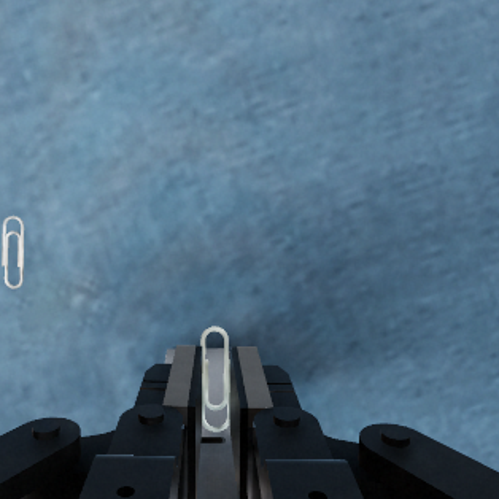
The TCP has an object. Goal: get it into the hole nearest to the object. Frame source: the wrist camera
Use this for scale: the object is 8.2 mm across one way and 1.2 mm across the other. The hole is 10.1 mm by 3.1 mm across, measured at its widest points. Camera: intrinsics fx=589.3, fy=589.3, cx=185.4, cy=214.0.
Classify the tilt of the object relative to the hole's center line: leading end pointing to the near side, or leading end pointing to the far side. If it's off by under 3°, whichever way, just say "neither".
neither
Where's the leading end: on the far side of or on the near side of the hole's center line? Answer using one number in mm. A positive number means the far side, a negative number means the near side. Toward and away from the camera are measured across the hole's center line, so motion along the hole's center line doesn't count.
0
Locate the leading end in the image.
(216, 431)
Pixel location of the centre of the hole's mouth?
(203, 440)
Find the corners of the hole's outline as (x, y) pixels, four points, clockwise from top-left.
(184, 437), (222, 437), (222, 443), (184, 443)
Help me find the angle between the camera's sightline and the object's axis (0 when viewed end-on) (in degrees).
63
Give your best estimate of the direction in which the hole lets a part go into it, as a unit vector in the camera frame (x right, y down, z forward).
[0.01, 1.00, 0.09]
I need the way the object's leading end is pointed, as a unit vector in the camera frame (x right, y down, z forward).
[0.00, 0.99, 0.11]
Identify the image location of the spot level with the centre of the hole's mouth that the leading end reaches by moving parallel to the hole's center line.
(216, 440)
